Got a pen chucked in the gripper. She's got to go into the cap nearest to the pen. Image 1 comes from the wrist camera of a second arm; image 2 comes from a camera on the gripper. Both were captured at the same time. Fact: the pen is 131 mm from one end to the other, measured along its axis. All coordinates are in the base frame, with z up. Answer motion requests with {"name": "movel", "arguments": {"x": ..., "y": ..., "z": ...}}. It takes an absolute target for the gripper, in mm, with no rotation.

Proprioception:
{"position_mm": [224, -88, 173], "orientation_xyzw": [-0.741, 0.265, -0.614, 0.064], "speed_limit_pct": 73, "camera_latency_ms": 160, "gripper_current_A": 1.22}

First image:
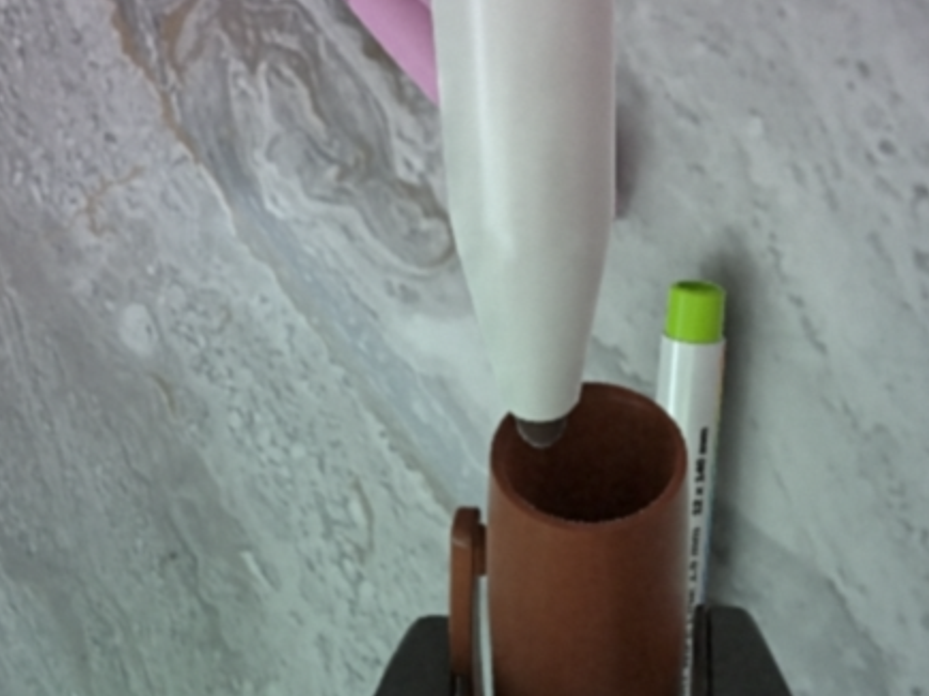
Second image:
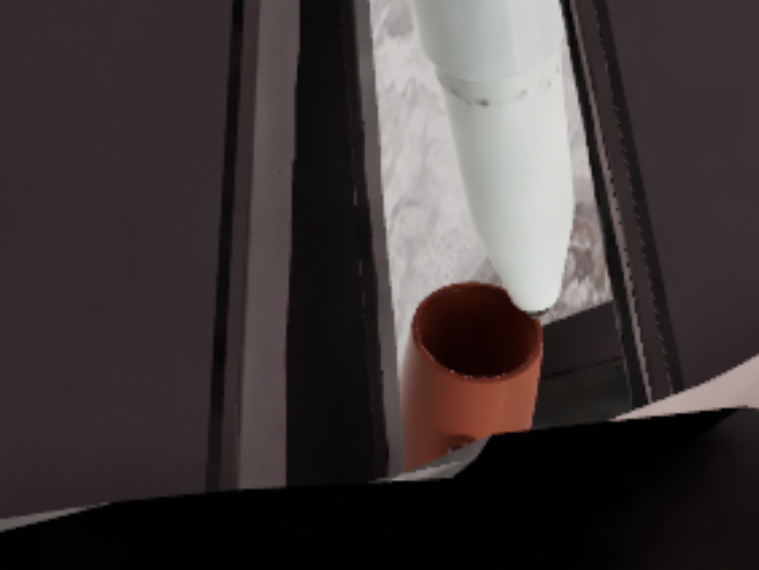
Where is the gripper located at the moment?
[224, -88, 173]
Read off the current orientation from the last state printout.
[-0.741, 0.265, -0.614, 0.064]
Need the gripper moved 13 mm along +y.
{"name": "movel", "arguments": {"x": 224, "y": -75, "z": 173}}
